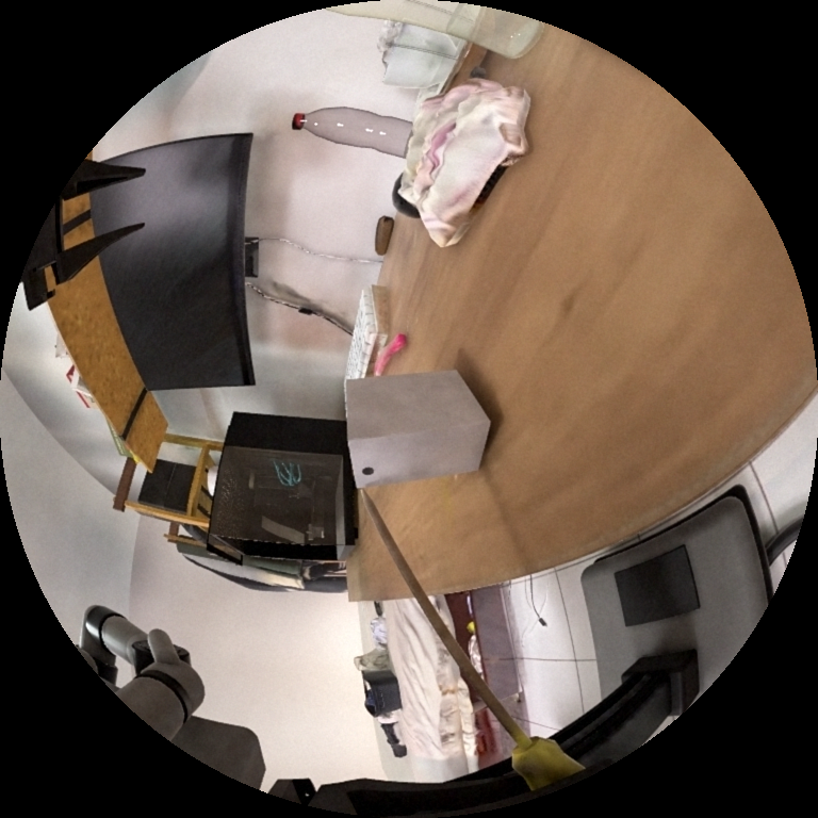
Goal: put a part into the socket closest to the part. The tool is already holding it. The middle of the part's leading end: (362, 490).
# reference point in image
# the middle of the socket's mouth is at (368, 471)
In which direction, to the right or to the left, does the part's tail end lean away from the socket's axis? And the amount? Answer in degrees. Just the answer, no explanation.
Right, 17°

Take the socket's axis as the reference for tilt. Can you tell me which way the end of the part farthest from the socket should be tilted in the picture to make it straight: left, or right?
Left

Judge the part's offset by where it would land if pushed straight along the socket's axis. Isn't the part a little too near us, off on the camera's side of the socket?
No

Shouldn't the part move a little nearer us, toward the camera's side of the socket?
Yes
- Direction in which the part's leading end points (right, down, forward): [-0.47, -0.55, 0.69]
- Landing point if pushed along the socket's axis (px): (362, 486)
